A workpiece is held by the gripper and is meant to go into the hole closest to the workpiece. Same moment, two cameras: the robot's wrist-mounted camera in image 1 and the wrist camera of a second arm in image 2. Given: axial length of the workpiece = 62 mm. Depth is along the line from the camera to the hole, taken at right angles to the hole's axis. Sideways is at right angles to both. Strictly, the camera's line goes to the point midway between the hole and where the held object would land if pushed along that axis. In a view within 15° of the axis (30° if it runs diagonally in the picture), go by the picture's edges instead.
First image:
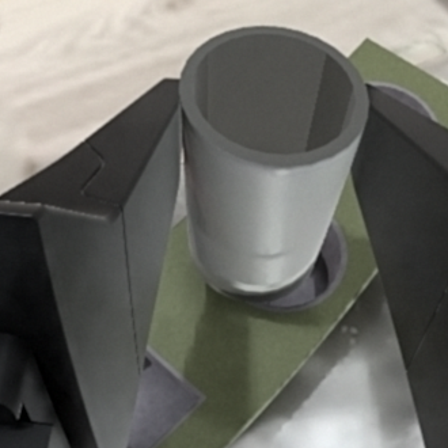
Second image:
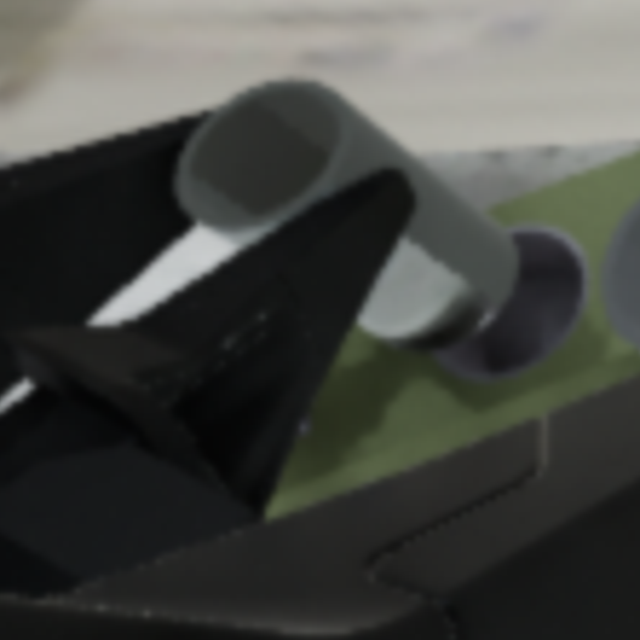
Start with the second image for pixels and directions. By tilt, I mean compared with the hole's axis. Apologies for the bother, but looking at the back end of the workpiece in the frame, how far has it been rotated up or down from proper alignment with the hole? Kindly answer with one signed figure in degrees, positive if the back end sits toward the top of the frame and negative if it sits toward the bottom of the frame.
+2°
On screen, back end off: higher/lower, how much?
Higher, 2°
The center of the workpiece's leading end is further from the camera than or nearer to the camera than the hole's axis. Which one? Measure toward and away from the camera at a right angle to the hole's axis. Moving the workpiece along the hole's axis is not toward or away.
further
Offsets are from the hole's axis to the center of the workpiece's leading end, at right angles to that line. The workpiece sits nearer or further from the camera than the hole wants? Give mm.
Further, 8.3 mm.
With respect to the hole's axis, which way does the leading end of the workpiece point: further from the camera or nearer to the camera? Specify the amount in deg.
0 degrees
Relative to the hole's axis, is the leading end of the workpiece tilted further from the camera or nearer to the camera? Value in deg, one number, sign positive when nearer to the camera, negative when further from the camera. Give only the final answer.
0
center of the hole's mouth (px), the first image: [279, 248]
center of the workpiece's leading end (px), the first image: [252, 245]
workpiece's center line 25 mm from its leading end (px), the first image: [259, 197]
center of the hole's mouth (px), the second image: [508, 301]
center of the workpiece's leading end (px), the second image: [444, 282]
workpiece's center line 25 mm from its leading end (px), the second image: [378, 235]
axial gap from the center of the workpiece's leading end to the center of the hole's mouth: 10.4 mm
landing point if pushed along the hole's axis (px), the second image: [471, 299]
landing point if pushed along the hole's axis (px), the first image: [250, 259]
